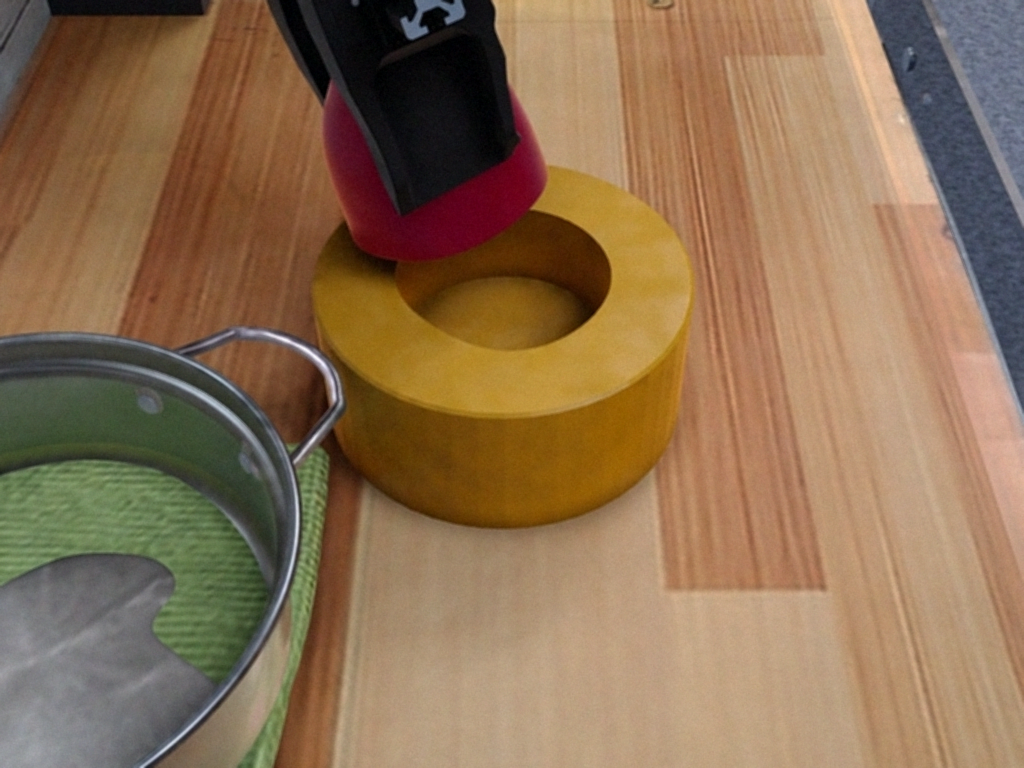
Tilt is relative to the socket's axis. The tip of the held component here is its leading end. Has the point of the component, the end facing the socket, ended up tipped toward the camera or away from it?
Toward the camera
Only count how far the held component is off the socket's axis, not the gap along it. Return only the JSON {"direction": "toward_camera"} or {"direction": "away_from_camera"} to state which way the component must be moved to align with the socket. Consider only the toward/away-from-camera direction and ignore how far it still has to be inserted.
{"direction": "toward_camera"}
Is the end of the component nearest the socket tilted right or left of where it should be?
right
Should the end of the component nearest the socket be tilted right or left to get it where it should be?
left
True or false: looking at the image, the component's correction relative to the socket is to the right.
True
